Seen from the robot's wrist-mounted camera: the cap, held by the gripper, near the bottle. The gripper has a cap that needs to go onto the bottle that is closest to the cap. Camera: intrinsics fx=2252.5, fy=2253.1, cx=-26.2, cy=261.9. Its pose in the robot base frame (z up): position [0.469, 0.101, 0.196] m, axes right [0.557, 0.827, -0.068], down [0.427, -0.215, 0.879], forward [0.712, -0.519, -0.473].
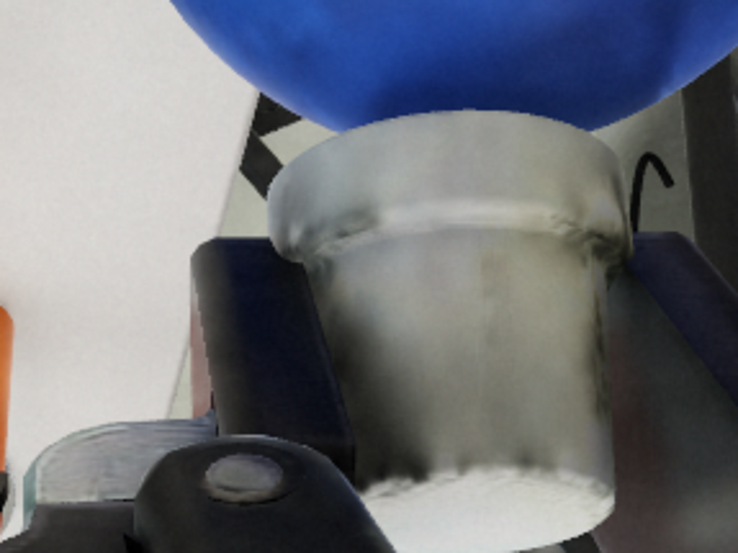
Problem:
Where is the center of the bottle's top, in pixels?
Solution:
(518, 104)
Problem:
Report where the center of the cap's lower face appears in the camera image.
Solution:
(442, 189)
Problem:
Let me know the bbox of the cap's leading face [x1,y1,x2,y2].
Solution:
[265, 107, 622, 259]
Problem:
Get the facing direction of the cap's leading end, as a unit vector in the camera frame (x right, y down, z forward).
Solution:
[0.01, -0.91, 0.40]
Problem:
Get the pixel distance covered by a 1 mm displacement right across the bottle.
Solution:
14.4
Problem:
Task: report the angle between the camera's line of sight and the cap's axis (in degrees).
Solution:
65
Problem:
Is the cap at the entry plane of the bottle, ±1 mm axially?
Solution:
No
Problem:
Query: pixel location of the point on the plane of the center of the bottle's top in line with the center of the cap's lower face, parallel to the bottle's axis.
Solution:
(440, 133)
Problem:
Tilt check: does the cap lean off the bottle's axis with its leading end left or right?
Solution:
Left
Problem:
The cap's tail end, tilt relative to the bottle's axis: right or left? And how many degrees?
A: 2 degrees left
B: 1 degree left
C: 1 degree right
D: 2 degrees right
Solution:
D
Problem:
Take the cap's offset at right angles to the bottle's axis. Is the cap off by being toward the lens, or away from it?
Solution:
Away from the lens, 3 mm.
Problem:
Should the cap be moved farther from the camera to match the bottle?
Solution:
No
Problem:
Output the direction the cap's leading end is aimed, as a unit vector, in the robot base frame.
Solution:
[-0.10, -0.01, -1.00]
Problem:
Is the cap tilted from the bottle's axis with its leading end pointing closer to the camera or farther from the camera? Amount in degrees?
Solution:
5 degrees closer
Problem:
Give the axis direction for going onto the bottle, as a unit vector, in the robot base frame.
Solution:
[0.00, 0.00, -1.00]
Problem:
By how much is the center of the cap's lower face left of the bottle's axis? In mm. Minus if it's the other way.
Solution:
6
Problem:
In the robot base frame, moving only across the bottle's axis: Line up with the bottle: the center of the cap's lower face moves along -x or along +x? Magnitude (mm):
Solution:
1 mm -x
